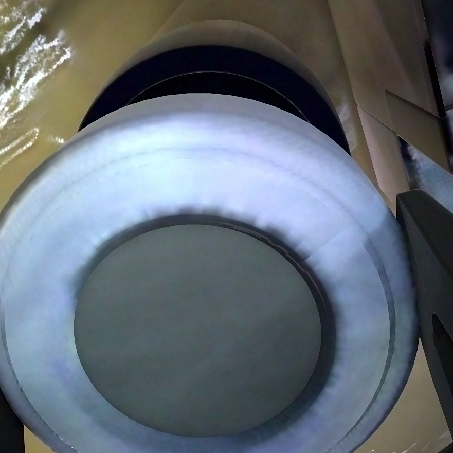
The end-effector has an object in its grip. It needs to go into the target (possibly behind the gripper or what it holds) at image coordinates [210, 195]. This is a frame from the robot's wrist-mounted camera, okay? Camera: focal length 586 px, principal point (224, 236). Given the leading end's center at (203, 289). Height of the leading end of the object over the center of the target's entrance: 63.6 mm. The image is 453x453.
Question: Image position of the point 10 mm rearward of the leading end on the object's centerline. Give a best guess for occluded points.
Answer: (199, 322)
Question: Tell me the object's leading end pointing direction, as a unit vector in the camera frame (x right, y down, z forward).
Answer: [0.02, -0.38, 0.92]
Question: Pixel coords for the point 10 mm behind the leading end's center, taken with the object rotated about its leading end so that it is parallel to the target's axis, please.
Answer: (200, 321)
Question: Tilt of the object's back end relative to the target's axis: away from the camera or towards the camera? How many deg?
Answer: 1.3° away
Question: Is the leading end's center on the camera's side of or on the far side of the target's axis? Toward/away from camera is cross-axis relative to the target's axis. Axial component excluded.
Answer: Camera's side
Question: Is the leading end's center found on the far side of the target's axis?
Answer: No
